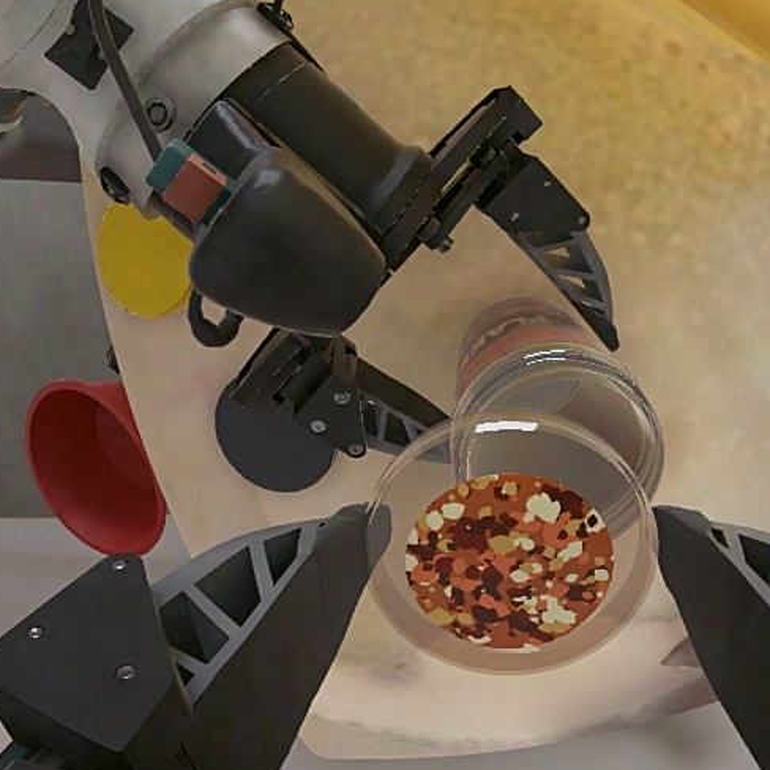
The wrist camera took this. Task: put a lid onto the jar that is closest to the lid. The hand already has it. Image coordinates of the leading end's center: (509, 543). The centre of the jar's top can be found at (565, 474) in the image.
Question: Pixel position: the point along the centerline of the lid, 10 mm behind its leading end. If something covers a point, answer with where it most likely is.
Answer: (509, 564)
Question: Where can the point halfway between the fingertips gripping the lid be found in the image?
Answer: (509, 550)
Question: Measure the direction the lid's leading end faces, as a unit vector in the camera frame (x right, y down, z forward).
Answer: [0.00, -0.09, 1.00]
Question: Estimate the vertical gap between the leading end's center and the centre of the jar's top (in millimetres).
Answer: 24.9 mm
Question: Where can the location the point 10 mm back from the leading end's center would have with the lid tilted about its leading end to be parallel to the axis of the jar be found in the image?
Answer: (512, 569)
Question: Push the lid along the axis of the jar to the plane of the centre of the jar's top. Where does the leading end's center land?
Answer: (503, 491)
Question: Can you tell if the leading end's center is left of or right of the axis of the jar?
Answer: Left
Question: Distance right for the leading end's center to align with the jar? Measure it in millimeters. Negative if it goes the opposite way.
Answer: +17.6
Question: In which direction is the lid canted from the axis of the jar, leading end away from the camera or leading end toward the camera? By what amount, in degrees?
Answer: Away, 7 degrees
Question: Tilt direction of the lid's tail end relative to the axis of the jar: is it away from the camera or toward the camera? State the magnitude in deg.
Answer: Toward, 7 degrees
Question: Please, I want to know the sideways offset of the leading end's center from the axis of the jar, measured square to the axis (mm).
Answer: 17.6 mm
